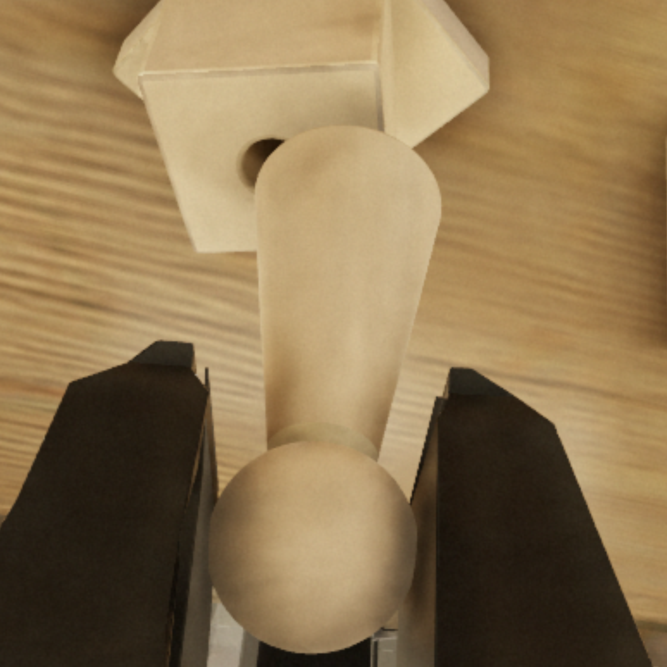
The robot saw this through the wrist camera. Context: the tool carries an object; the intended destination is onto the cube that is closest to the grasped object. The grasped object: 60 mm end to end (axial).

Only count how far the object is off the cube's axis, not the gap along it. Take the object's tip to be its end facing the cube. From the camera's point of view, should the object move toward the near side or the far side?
Toward the far side.

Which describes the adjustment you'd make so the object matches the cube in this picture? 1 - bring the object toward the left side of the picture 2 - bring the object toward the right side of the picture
1
